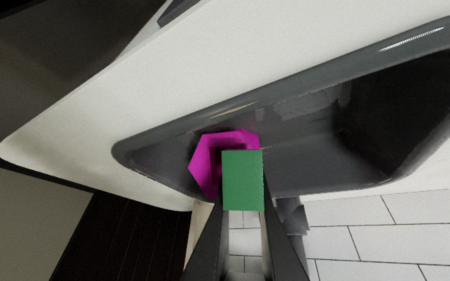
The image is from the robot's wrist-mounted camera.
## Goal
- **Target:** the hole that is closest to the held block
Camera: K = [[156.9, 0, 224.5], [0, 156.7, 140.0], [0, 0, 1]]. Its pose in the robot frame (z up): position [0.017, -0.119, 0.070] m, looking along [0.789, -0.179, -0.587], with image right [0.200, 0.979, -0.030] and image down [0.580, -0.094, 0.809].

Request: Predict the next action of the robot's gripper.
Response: Swing the held block's rear end 3.0° left, pivoting on its leading end. Roll it 3.7° counterclockwise, as seen from its rear end. Move the held block 21.9 mm left and 1.5 mm up in the image. Then guide it straight in.

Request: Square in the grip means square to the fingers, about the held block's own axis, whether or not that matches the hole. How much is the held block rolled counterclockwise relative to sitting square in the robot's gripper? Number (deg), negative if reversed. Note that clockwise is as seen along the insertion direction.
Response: +0.6

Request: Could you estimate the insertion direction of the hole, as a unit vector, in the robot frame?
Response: [0.82, 0.00, -0.57]

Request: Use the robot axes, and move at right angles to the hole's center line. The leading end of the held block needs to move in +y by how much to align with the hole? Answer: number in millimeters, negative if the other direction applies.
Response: -21.7

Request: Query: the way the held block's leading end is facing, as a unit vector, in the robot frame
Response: [0.83, -0.05, -0.56]
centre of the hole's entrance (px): [223, 165]
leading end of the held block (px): [243, 171]
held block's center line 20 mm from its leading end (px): [242, 175]
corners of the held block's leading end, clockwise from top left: [227, 149], [257, 148], [259, 193], [228, 193]
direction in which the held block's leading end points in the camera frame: [0.13, 0.03, 0.99]

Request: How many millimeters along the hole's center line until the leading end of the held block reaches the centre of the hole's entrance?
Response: Can't tell exactly when looking along the axis: probably 13 to 30 mm. A side view would settle it.
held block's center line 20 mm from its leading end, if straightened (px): [241, 175]
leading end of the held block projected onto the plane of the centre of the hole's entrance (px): [244, 167]
